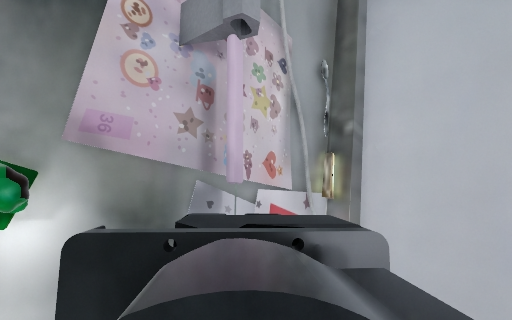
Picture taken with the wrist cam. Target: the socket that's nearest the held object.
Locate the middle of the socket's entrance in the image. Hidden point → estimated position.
(241, 27)

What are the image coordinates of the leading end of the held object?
(235, 38)

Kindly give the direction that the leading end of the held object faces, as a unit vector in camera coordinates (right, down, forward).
[0.00, -0.99, 0.14]

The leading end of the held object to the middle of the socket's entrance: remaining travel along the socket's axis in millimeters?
8 mm

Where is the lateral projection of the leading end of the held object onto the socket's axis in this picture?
(241, 37)

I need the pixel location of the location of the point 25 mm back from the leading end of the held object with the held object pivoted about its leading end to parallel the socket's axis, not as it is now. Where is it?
(234, 70)

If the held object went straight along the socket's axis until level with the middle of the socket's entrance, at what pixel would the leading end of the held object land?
(235, 29)

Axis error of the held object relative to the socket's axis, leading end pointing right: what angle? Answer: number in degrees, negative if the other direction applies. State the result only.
0

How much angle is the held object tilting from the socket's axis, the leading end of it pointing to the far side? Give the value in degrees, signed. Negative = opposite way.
2

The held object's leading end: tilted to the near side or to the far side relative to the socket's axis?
far side

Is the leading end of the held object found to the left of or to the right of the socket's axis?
left

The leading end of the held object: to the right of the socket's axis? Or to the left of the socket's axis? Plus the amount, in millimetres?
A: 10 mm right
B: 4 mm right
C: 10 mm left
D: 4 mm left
D

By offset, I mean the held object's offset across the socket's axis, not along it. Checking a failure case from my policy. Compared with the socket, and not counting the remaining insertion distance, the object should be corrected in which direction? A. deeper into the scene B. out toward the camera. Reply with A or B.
B

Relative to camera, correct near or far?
Near

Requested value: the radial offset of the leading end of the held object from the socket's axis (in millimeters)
5 mm
